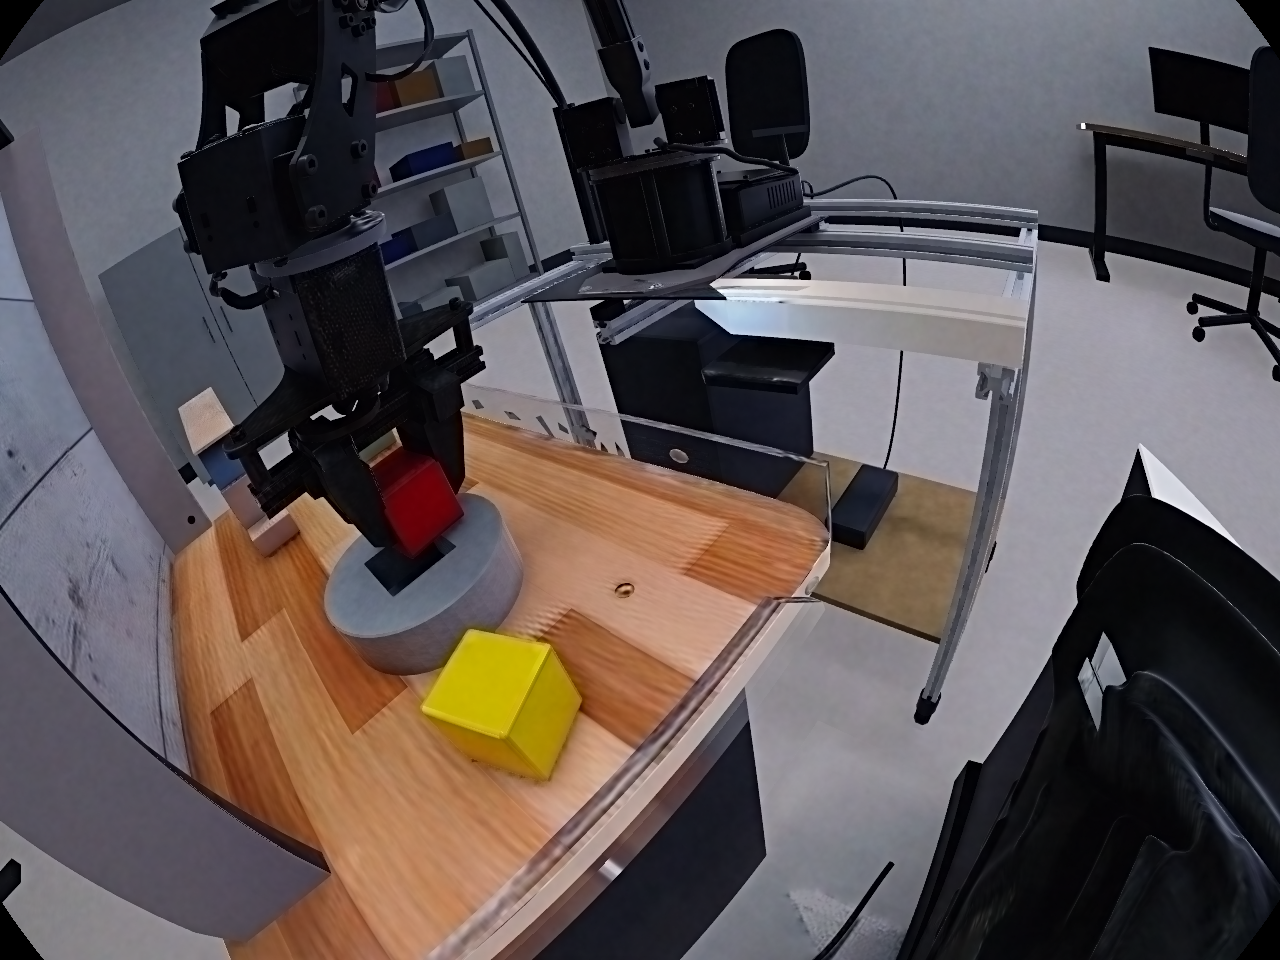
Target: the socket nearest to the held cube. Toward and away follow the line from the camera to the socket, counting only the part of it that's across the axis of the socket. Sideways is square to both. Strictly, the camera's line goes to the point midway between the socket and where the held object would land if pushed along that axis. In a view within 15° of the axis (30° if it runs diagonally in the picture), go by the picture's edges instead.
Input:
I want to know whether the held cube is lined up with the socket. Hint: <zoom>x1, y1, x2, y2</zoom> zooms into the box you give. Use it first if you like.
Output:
<zoom>290, 400, 510, 620</zoom>
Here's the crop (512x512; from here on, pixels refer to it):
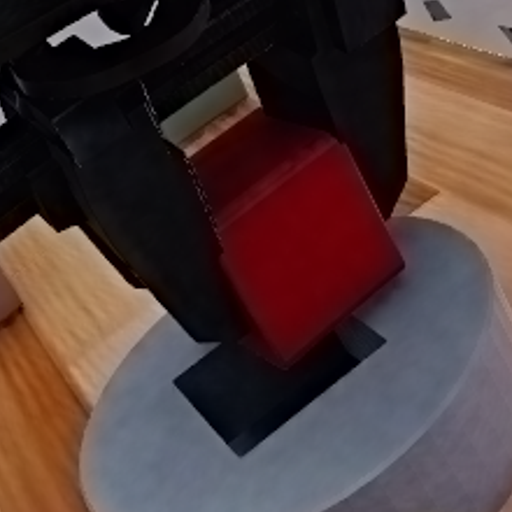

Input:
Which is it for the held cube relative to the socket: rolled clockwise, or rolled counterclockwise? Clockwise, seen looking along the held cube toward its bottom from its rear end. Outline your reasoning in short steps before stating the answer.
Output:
Across its bottom, its midline runs from [246, 348] to [364, 250]
Matched to the socket, that would run from [242, 346] to [368, 252]
So it's rolled about 6° counterclockwise
So: counterclockwise

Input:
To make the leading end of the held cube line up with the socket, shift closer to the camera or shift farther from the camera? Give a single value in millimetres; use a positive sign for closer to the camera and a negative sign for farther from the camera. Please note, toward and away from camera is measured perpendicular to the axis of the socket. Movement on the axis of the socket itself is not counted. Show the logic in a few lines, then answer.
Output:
Bottom at [306, 298], socket at [273, 362]
Gap along the axis ≈ 1.1 mm
Pushed straight in, it lands at [308, 303]
Its miss has a component of 31.2 px farther from the camera
Scale that way ≈ 2.96 px/mm
Offset = 31.2 / 2.96 = 10.5 mm
So: 10.5

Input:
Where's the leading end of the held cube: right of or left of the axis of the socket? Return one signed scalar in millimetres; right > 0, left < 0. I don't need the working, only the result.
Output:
10.6

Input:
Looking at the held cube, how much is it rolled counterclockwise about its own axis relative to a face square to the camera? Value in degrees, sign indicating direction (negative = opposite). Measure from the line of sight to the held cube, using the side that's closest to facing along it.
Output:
18

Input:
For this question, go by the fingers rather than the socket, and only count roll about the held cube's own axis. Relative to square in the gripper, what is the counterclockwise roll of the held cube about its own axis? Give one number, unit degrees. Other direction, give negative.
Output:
-1

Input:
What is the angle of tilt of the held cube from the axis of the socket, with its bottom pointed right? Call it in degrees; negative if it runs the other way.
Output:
0

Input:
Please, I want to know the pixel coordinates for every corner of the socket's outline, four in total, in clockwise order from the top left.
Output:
[171, 381], [304, 279], [388, 341], [240, 459]

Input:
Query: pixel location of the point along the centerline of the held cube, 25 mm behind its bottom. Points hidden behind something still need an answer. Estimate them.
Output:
[240, 182]

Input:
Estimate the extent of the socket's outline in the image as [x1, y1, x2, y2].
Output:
[171, 279, 388, 459]

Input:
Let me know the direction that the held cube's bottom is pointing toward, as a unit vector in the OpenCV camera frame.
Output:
[0.23, 0.80, 0.55]

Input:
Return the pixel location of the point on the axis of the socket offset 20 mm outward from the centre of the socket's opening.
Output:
[216, 270]

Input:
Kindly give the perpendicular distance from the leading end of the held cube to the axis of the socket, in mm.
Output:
14.9 mm
